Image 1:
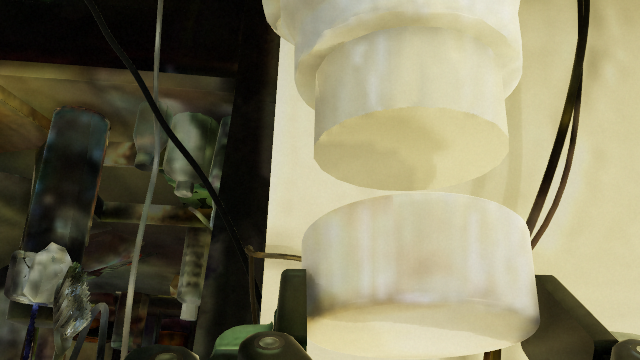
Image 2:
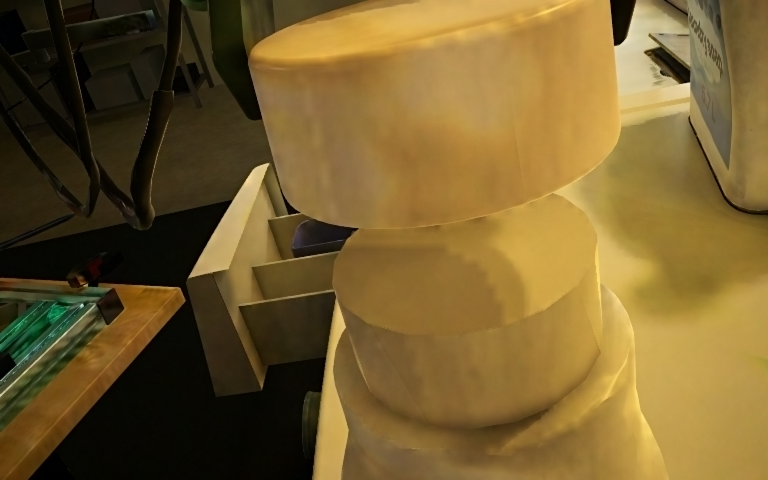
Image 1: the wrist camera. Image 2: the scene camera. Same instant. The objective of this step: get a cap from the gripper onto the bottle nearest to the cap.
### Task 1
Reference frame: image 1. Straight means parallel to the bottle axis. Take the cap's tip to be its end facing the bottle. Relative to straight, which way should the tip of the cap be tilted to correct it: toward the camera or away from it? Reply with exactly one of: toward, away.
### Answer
toward
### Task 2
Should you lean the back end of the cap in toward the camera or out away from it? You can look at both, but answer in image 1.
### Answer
away
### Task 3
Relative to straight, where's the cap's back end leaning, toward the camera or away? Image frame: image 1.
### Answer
It's leaning toward the camera.
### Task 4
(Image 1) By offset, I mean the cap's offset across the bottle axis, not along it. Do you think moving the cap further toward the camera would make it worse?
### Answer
No
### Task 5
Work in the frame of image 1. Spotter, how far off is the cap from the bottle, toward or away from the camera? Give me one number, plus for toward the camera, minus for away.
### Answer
-4.7 mm
